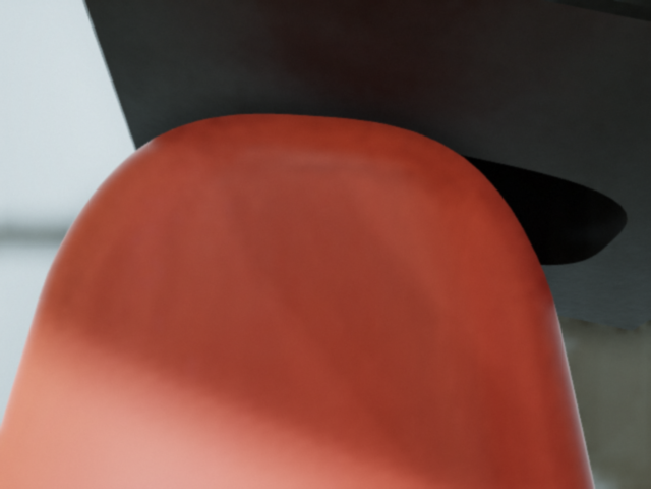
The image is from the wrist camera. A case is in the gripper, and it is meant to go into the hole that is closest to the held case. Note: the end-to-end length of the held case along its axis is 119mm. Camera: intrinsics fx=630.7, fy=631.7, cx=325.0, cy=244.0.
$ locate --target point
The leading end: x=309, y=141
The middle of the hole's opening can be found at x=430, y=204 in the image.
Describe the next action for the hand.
Tilt the case's rear end 10° left, pivoting on its leading end. Shift the case 12.2 mm right and 12.6 mm to the far side. Then guide it straight in.
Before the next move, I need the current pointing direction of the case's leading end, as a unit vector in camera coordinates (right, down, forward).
[0.02, -0.91, 0.42]
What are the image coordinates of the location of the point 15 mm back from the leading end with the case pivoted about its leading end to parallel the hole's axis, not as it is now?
x=267, y=305
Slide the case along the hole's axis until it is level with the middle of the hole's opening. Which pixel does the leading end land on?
x=318, y=105
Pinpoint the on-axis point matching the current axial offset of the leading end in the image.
x=426, y=237
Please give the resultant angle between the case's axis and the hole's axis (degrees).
10
